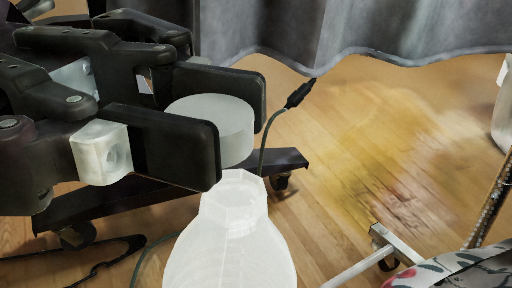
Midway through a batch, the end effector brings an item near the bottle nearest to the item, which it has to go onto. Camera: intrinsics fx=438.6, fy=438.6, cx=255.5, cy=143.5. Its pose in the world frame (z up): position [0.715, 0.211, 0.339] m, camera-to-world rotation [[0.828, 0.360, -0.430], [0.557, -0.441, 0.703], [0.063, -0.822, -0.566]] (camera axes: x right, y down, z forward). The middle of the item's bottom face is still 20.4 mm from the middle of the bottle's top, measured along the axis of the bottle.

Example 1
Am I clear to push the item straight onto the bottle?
Not yet. Swing the item's top 2° right, pivoting on its lower end. Shift the item 9 mm right and 1 mm away from the camera. Then guide it straight on.

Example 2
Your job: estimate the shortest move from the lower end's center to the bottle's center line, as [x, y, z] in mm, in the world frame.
[6.6, 6.3, 0.0]

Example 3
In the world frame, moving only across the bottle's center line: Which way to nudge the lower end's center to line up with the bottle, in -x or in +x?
+x

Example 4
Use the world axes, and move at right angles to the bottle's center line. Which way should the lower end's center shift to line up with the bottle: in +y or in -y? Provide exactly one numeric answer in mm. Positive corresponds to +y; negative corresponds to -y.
6

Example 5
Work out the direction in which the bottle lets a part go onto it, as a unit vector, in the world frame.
[0.00, 0.00, -1.00]
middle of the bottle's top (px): x=234, y=188
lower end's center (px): x=210, y=144
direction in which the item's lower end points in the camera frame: [-0.03, 0.84, 0.55]
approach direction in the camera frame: [-0.06, 0.82, 0.57]
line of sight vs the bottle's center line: 50°
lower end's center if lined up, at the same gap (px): x=236, y=143
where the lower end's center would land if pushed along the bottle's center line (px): x=210, y=189
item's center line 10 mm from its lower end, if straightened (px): x=210, y=119
